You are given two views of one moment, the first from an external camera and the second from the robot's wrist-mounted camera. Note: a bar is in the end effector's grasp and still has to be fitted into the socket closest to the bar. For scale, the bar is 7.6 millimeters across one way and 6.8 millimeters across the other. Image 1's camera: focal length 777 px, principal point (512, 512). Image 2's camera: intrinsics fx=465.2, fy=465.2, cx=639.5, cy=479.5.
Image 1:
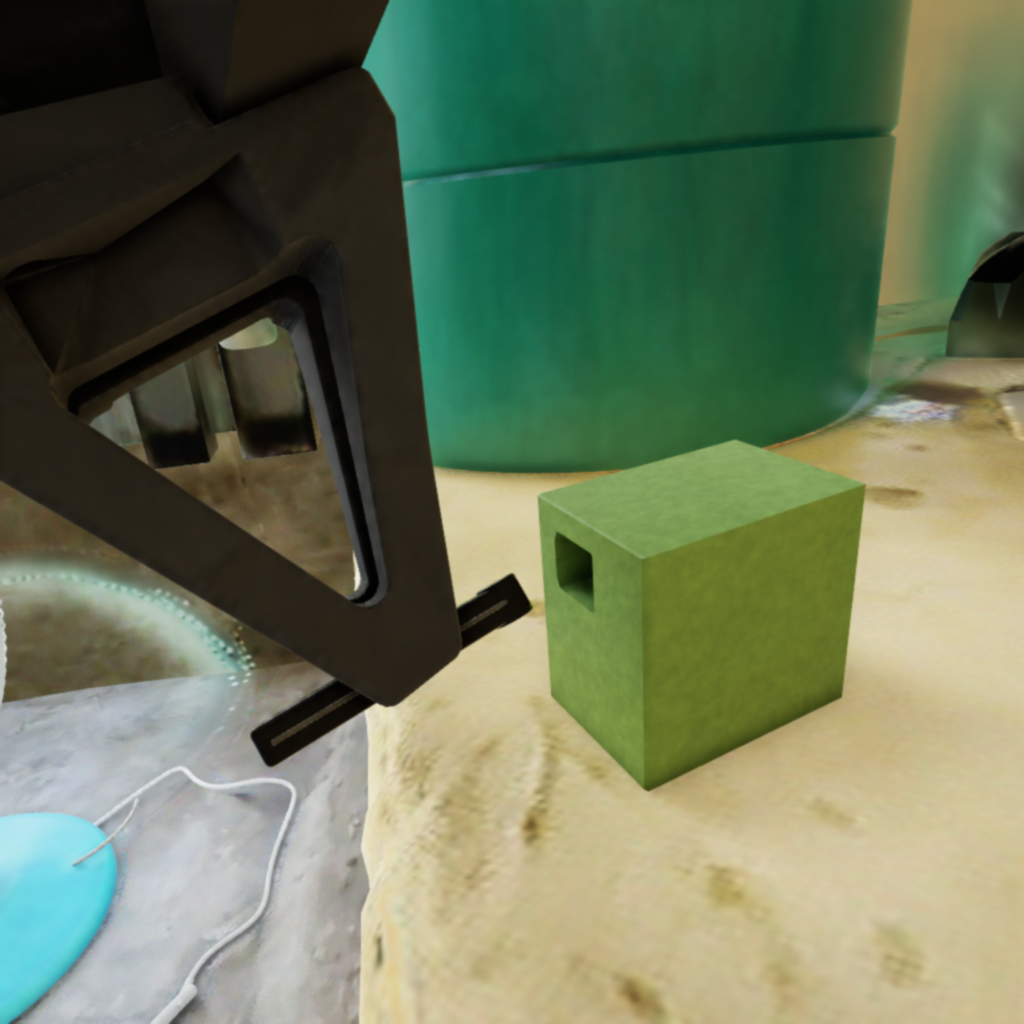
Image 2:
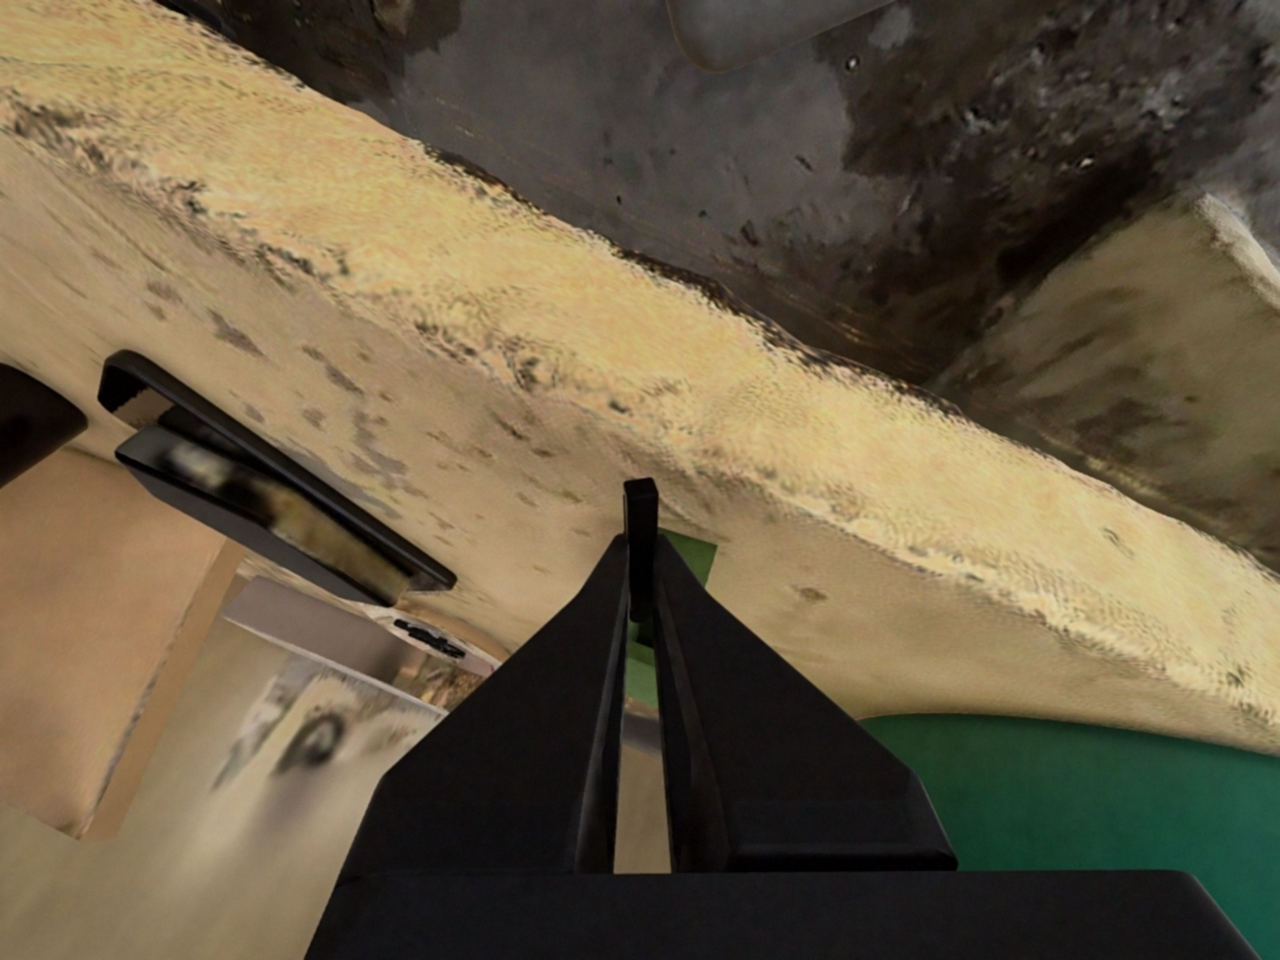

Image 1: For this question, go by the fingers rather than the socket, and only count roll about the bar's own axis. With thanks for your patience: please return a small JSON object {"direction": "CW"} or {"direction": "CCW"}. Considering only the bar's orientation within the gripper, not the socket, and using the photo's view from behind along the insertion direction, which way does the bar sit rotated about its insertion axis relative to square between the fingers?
{"direction": "CCW"}
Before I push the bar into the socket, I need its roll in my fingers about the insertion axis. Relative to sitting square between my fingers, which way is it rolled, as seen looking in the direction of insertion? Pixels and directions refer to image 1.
Counterclockwise
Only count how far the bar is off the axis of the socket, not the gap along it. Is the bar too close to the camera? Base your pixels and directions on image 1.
Yes.
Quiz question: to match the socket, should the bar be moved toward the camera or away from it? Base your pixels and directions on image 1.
Away from it
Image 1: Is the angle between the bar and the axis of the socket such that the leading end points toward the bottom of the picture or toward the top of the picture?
Up
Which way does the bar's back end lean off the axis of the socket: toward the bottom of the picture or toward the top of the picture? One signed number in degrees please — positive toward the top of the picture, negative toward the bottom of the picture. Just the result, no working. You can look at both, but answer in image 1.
-12
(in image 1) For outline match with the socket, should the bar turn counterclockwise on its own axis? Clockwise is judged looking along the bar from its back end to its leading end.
No
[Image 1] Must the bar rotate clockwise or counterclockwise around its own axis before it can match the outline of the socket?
Clockwise
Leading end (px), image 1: (521, 590)
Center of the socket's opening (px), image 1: (573, 570)
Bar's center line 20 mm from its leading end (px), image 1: (417, 653)
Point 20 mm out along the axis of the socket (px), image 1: (470, 604)
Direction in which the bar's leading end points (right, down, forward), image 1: [0.81, -0.45, 0.38]
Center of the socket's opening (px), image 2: (651, 627)
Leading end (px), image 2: (641, 612)
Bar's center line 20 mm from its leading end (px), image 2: (641, 566)
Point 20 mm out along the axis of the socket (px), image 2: (653, 600)
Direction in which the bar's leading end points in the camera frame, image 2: [0.00, 0.76, 0.65]
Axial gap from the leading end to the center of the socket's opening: 11.9 mm
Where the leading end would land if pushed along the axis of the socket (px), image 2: (640, 628)
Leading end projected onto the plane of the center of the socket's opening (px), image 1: (582, 570)
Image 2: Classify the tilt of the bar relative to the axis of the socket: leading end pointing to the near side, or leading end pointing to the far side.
Near side
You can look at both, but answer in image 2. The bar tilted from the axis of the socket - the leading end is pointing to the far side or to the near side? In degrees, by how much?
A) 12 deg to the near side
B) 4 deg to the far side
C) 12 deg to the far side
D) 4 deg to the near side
A
